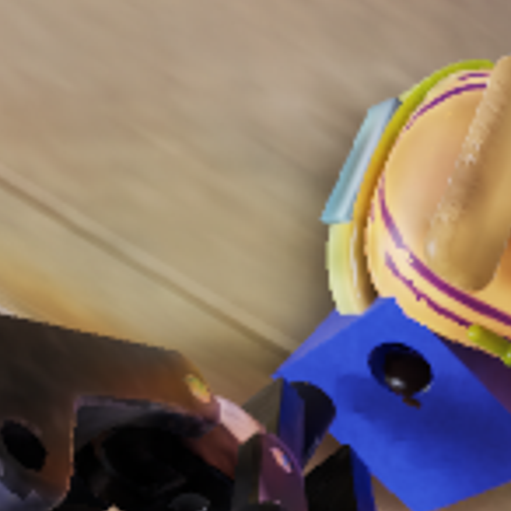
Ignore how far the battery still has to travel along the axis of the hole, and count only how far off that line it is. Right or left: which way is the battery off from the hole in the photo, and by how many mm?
Left, 14 mm

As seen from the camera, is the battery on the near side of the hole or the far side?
far

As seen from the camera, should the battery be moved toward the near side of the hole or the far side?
near
